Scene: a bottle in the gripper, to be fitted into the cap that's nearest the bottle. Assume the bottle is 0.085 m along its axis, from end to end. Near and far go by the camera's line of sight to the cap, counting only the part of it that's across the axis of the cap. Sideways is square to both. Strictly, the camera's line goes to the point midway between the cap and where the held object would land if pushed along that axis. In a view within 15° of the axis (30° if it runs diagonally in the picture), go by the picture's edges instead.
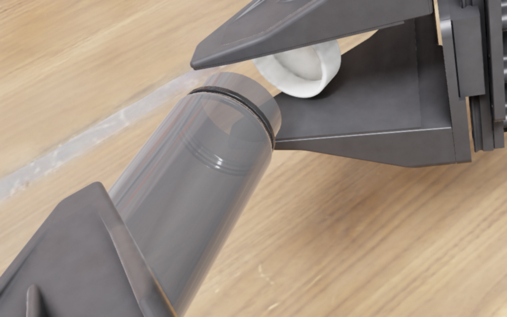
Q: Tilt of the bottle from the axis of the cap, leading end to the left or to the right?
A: Left
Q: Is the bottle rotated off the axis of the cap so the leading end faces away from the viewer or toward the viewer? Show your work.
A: If it were straight, the bottle would be seen about 60° from end-on
It's seen about 48° from end-on
Its back end leans 60 - 48 = 12° toward the viewer, so its leading end points away from the viewer
So: Away
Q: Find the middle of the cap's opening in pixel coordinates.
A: [284, 59]
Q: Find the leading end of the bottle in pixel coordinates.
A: [240, 108]
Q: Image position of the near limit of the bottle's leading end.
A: [261, 84]
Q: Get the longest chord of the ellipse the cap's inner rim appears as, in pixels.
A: 89
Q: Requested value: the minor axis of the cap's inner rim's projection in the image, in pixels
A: 53
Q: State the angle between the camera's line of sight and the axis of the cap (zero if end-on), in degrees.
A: 53
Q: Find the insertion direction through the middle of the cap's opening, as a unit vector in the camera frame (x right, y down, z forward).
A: [0.59, -0.66, 0.46]
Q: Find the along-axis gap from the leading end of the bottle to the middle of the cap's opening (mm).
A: 28.5
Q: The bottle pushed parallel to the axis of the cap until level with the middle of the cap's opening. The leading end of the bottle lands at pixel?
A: [287, 59]
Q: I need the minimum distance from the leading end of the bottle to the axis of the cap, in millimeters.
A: 1.7
